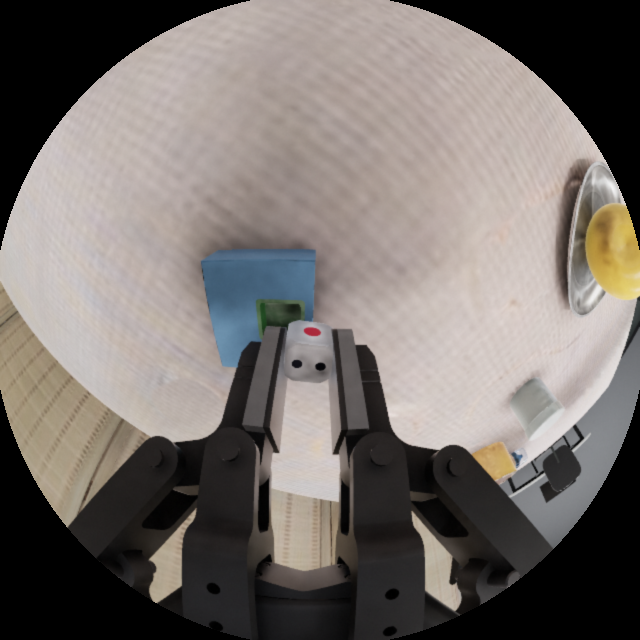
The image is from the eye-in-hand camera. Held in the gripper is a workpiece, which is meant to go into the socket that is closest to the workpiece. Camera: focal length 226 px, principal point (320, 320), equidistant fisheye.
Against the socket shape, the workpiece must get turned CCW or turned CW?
CCW
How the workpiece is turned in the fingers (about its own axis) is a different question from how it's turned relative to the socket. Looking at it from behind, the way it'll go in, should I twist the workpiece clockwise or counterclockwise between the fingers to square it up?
counterclockwise
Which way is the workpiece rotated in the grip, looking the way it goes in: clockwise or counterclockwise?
clockwise
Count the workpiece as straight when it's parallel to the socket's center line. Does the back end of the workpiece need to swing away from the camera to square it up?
Yes
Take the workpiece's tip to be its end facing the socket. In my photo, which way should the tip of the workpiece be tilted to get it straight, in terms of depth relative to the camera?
Toward the camera
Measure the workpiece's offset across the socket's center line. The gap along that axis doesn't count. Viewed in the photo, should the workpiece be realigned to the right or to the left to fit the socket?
Left
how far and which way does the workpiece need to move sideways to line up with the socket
12.4 mm left
